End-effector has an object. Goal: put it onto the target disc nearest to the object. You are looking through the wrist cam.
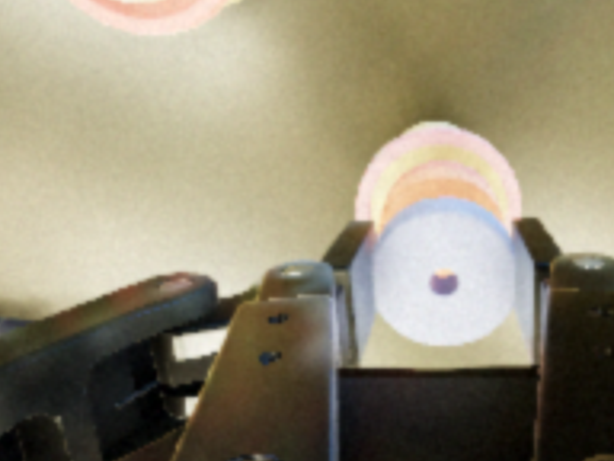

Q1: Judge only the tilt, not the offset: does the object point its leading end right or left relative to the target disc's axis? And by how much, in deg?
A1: 3 deg right
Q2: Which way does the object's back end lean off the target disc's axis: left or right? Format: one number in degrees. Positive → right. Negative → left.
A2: -3
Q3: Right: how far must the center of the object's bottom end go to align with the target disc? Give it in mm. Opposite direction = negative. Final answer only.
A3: 1
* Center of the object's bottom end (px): (444,263)
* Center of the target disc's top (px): (442,239)
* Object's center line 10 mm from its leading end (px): (444,281)
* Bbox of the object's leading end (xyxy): [372, 195, 516, 324]
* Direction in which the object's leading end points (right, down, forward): [0.02, -0.40, 0.91]
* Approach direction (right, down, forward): [-0.04, -0.42, 0.91]
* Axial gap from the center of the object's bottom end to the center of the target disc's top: 16 mm
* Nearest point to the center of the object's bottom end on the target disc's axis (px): (446,263)
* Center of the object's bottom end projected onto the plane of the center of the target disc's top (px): (440,239)
